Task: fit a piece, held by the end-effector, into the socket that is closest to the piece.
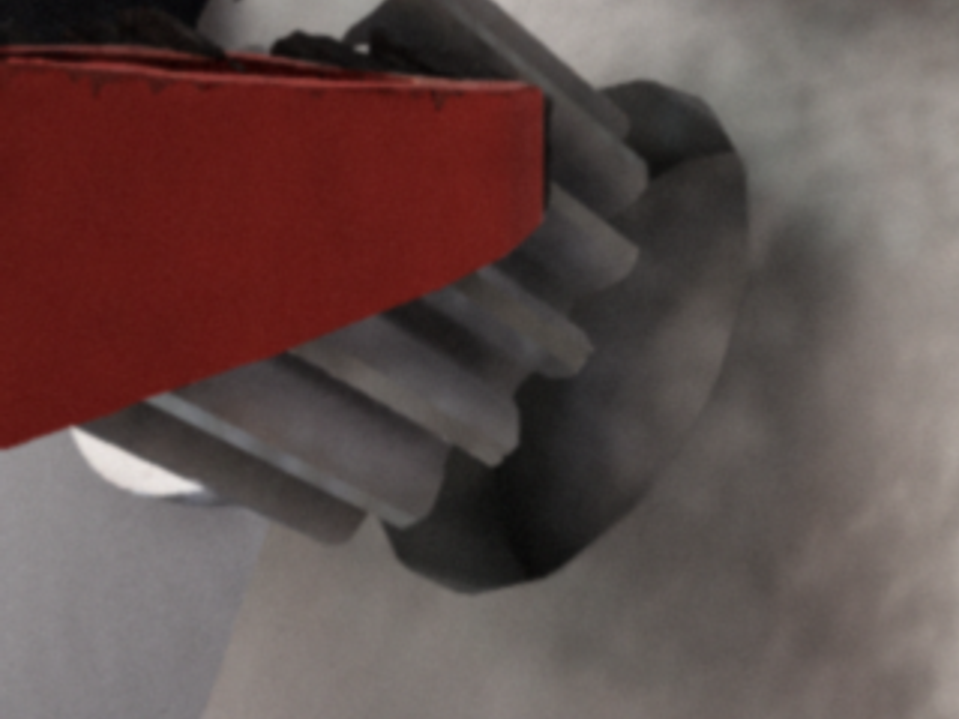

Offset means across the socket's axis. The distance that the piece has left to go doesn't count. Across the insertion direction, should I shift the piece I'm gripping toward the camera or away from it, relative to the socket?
I should shift it toward the camera.
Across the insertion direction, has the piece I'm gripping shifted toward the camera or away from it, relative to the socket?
It has shifted away from the camera.
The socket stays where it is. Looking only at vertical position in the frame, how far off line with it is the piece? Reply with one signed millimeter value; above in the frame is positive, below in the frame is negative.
-1.9 mm
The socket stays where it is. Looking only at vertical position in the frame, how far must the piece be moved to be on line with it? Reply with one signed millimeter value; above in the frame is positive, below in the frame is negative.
+1.9 mm
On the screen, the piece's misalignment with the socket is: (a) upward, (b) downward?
(b) downward
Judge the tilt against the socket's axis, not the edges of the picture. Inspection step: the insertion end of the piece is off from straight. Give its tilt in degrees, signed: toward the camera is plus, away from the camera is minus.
2.8°
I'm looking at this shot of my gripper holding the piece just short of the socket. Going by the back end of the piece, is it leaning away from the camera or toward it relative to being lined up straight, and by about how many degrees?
Away from the camera, 2.8°
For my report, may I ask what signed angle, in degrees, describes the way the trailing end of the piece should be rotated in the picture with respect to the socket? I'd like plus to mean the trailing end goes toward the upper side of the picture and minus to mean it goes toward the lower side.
-8.9°
